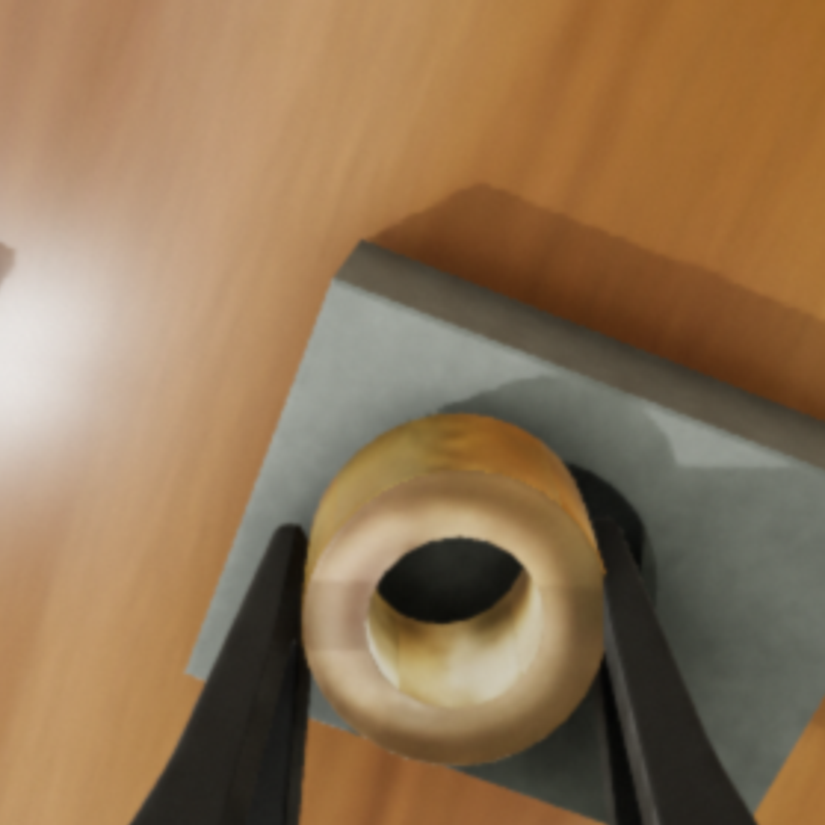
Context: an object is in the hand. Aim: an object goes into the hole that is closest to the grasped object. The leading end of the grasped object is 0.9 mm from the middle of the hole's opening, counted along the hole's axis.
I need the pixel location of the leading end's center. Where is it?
(445, 550)
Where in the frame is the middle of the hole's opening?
(508, 596)
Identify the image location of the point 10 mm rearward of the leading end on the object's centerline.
(443, 590)
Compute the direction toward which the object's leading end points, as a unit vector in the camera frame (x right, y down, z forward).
[0.02, -0.23, 0.97]
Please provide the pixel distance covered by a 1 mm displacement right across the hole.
6.3
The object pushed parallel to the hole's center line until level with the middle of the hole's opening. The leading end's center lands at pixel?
(445, 547)
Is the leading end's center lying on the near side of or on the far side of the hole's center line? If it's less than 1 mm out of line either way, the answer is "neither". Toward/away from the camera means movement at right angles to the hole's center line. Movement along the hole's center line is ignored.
Near side
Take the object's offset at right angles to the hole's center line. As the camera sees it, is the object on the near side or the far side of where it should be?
the near side
